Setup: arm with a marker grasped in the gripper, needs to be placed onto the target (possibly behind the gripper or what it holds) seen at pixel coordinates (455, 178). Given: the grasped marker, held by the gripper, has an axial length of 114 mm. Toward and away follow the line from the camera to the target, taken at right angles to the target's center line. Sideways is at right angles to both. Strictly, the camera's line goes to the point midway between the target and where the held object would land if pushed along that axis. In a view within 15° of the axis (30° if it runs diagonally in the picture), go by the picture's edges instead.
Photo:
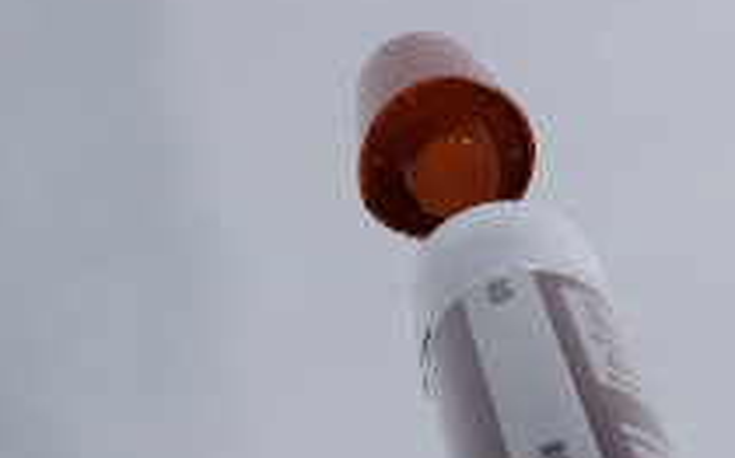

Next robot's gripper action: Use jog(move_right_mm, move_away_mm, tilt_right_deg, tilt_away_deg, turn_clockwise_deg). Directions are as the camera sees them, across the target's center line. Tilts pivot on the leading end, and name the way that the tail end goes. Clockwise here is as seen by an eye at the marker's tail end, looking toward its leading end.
jog(0.1, 0.0, 1, 1, 0)
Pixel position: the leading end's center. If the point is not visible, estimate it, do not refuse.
(501, 291)
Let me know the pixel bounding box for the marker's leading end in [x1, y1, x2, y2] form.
[404, 199, 599, 381]
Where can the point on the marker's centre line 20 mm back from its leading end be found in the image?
(531, 377)
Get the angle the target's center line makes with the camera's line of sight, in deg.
21.1
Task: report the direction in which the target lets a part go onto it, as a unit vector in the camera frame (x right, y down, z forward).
[-0.01, -0.44, 0.90]
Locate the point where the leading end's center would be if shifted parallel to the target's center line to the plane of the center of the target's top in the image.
(454, 178)
